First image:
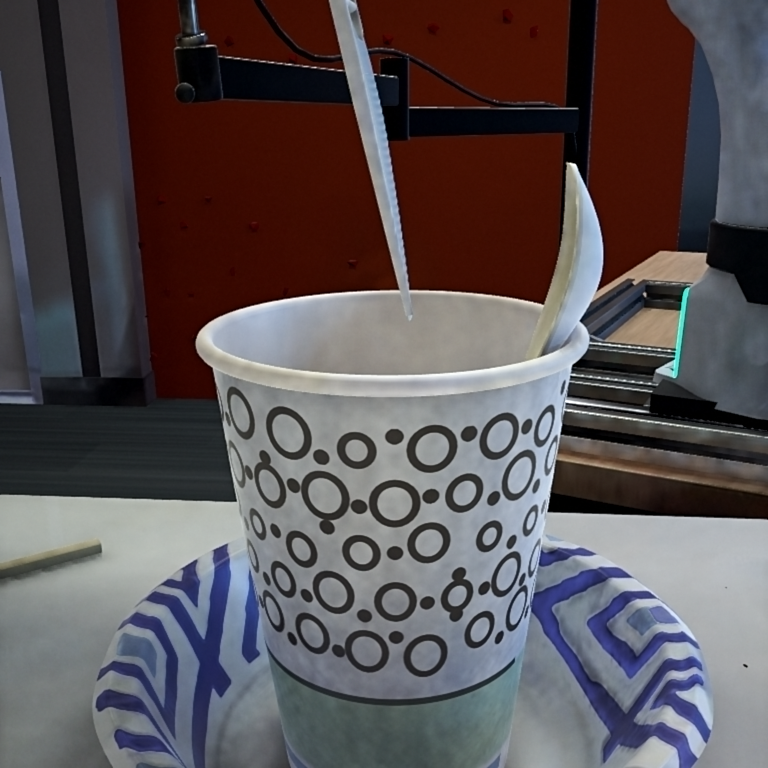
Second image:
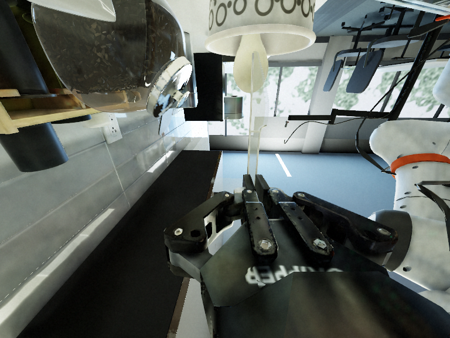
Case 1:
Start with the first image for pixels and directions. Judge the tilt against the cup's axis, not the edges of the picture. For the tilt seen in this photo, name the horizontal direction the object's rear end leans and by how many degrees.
Left, 12°
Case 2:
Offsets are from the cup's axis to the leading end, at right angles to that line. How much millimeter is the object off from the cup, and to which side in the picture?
4.8 mm to the right
